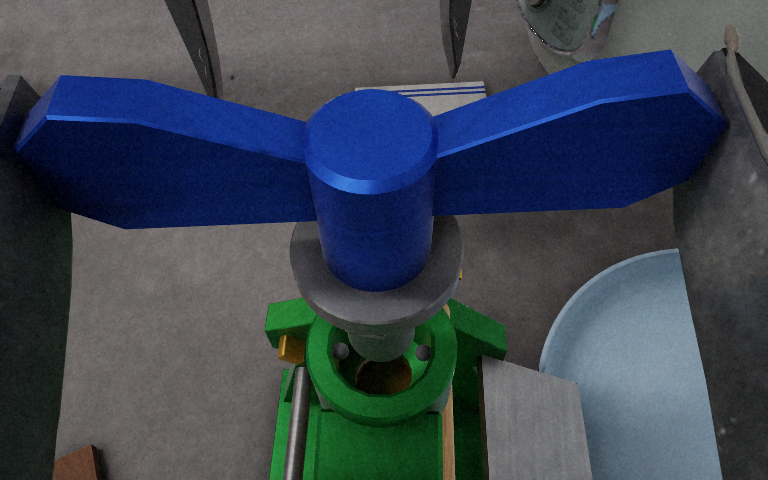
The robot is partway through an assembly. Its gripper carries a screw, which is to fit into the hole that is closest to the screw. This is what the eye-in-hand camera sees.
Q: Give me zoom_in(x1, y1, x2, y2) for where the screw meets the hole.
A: zoom_in(300, 160, 600, 460)
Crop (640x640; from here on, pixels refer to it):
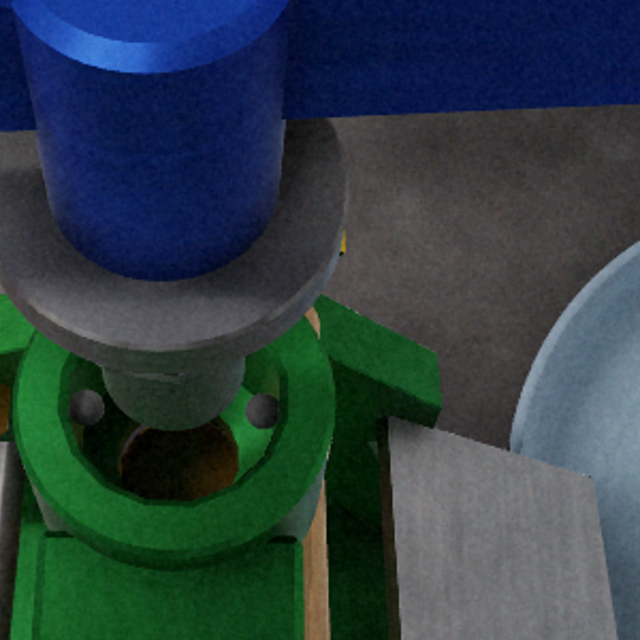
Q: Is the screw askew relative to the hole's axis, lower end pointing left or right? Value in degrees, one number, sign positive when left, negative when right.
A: 0
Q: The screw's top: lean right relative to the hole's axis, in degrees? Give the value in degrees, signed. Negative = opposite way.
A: 0
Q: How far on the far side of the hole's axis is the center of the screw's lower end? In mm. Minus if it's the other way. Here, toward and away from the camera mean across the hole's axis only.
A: -2.0
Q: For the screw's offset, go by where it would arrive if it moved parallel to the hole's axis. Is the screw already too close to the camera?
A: Yes
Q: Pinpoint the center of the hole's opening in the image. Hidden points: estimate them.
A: (172, 393)
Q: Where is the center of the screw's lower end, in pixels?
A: (173, 369)
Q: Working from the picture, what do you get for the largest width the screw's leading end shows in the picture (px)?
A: 141 px
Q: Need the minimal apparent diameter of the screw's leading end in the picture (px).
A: 130 px
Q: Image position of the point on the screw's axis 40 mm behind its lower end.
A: (158, 89)
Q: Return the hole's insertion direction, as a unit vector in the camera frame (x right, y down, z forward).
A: [0.02, 0.54, 0.84]
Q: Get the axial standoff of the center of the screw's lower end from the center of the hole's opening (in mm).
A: 9.7 mm
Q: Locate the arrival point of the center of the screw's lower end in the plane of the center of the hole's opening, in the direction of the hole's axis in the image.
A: (176, 413)
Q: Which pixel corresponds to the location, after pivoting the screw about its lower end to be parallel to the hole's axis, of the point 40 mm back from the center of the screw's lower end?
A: (156, 88)
